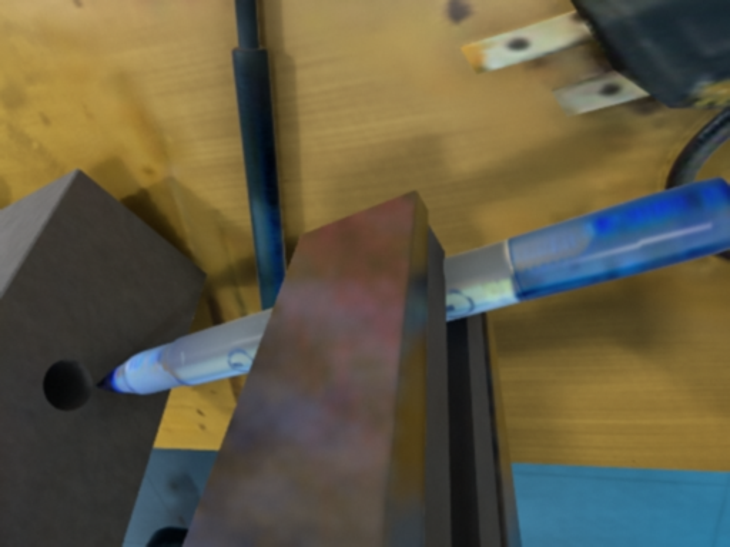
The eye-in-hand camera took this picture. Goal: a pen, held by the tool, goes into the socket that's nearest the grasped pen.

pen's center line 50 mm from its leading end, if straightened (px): (274, 338)
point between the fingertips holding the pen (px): (401, 294)
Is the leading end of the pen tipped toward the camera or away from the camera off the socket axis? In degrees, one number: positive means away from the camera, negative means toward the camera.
1
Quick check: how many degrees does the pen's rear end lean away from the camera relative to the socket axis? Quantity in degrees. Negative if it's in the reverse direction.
-1
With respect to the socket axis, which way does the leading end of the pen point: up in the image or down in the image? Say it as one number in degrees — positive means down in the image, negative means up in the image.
0
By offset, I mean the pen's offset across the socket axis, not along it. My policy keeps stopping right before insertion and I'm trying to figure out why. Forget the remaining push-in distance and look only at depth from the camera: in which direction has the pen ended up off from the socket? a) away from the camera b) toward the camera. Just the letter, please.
a
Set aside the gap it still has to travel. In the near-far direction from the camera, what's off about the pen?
It's too far from the camera.
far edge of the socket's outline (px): (91, 378)
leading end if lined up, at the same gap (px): (70, 384)
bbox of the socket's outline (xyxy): [43, 359, 92, 411]
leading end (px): (96, 386)
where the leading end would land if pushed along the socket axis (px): (94, 386)
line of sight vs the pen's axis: 36°
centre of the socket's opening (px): (68, 384)
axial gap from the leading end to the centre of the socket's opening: 0.6 mm
